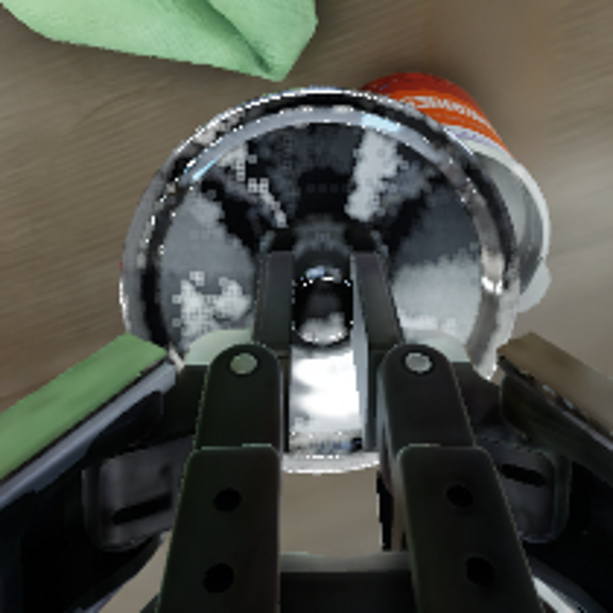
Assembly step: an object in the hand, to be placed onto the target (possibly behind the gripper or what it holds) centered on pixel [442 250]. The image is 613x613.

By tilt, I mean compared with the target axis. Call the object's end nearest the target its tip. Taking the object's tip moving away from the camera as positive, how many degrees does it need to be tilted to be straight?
-12°

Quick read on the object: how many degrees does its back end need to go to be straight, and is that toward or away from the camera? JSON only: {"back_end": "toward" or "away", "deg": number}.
{"back_end": "away", "deg": 12}

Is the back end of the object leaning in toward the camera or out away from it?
toward

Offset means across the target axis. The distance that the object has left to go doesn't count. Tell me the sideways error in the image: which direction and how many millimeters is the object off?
Left, 32.7 mm

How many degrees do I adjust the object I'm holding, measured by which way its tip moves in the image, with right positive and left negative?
2°

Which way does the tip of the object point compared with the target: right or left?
Left

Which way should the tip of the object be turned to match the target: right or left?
Right

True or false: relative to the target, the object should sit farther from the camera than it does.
True
